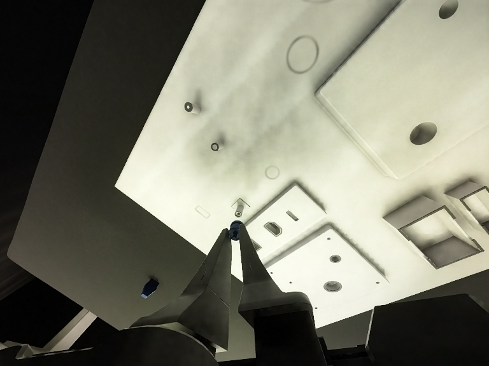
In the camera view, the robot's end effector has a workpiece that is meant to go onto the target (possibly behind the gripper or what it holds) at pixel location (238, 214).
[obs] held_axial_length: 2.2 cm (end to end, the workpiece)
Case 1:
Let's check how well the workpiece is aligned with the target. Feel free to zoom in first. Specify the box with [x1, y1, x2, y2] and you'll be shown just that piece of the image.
[180, 170, 280, 270]
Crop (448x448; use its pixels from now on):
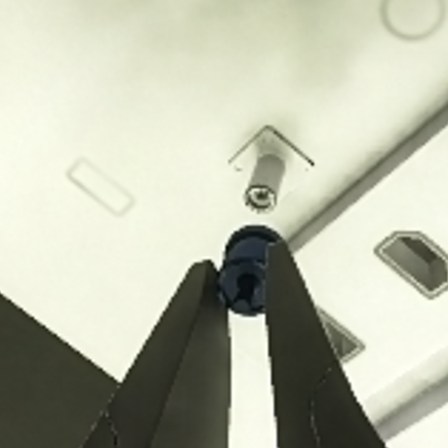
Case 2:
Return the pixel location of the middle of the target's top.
(260, 200)
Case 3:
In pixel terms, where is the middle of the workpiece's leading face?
(257, 253)
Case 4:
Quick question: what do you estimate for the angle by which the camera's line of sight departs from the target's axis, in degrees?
36 degrees
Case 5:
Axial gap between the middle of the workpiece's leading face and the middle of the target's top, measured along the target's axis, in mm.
17.1 mm
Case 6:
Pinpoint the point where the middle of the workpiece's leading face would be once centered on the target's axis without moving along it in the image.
(245, 243)
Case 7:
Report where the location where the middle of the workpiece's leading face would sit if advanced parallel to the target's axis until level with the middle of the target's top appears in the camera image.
(270, 208)
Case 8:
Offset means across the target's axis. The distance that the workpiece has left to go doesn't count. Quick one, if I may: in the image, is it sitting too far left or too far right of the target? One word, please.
right
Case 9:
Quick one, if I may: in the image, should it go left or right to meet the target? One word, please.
left
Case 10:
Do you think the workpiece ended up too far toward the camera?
No
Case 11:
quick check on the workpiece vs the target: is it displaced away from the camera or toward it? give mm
away from the camera, 1.6 mm
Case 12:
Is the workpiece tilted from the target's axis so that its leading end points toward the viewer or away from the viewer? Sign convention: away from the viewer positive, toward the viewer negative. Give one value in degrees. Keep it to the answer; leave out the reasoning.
12
